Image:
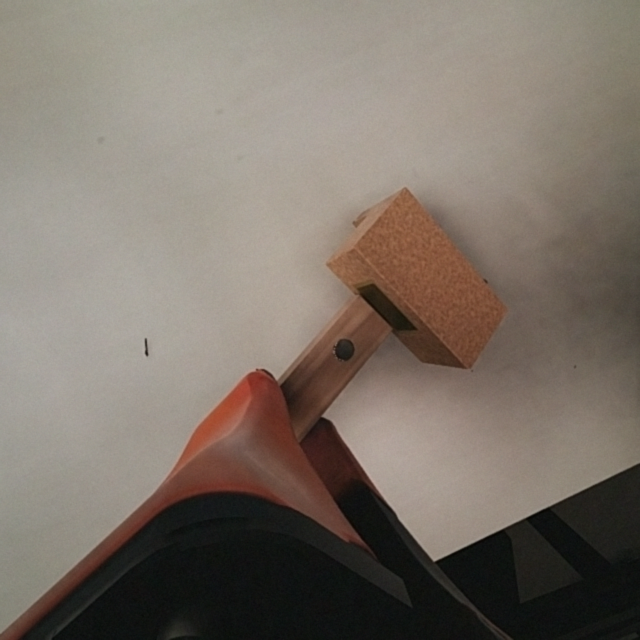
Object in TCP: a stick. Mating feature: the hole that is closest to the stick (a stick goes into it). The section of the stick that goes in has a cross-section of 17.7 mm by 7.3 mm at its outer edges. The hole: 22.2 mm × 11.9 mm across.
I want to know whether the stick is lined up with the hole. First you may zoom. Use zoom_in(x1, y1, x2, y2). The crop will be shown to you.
zoom_in(240, 240, 470, 470)
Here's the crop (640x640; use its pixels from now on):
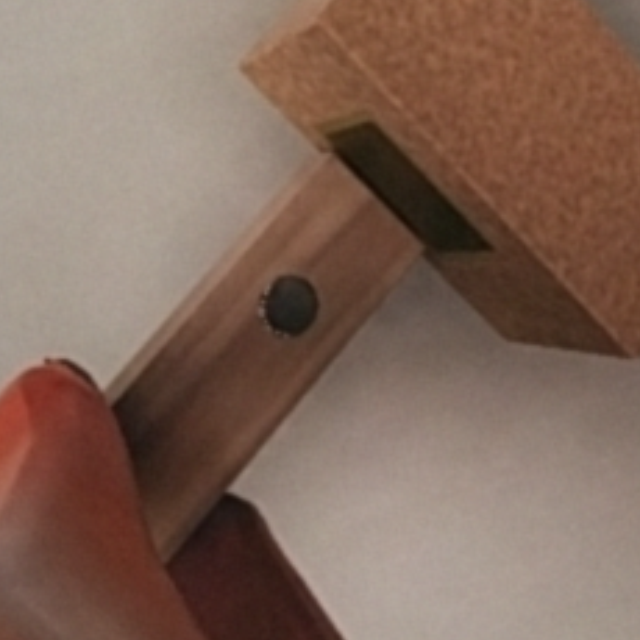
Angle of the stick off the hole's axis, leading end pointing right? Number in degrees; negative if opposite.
2
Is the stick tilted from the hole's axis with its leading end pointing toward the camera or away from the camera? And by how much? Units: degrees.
Toward, 5°
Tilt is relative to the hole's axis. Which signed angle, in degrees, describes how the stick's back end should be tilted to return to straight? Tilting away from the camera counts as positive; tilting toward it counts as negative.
-5°
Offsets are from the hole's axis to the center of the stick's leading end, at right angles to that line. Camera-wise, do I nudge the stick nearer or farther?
nearer
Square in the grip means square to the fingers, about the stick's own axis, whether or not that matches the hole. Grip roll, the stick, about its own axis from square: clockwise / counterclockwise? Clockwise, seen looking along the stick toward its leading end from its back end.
Counterclockwise
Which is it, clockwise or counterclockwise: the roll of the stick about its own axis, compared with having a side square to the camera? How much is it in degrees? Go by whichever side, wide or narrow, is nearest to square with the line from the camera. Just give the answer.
Clockwise, 20°
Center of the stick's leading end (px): (368, 199)
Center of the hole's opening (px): (408, 191)
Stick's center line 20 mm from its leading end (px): (267, 318)
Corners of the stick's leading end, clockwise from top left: (310, 152), (333, 149), (428, 246), (400, 243)
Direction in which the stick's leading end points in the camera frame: [0.65, -0.74, 0.17]
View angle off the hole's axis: 66°
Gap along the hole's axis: 1.9 mm
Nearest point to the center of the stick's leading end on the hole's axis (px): (399, 202)
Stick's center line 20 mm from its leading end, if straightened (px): (273, 319)
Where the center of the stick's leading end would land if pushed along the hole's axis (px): (376, 188)
